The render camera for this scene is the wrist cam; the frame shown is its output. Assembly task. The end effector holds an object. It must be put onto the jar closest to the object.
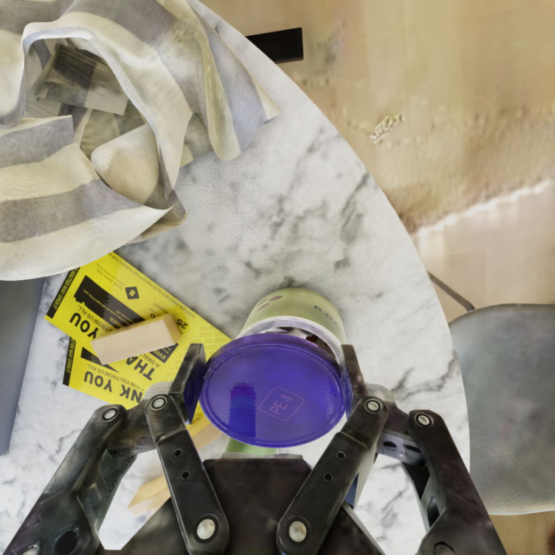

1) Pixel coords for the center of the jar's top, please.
(287, 376)

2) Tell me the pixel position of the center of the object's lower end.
(272, 390)

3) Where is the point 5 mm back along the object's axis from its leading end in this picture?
(272, 397)

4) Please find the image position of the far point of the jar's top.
(276, 427)

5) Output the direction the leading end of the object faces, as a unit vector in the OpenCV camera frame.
[0.04, -0.46, 0.89]

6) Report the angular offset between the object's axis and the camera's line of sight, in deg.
47°

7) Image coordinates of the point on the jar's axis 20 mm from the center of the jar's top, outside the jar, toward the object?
(283, 396)

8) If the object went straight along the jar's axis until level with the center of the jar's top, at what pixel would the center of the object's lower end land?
(277, 369)

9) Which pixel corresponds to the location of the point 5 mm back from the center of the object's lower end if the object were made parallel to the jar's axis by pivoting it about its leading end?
(271, 396)

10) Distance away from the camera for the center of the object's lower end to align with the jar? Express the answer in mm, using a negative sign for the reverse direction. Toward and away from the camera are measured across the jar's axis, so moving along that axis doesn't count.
+4.1

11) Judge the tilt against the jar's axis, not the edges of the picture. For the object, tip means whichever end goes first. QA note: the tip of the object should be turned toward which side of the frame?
Right

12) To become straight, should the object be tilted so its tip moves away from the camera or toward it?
It should be tilted so its tip moves away from the camera.

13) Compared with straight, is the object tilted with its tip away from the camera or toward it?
It's tilted with its tip toward the camera.

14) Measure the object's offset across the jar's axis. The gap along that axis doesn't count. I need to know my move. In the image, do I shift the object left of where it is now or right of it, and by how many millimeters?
Right of it, 7.1 mm

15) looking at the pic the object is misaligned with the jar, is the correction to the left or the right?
to the right

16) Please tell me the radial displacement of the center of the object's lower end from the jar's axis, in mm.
8.2 mm
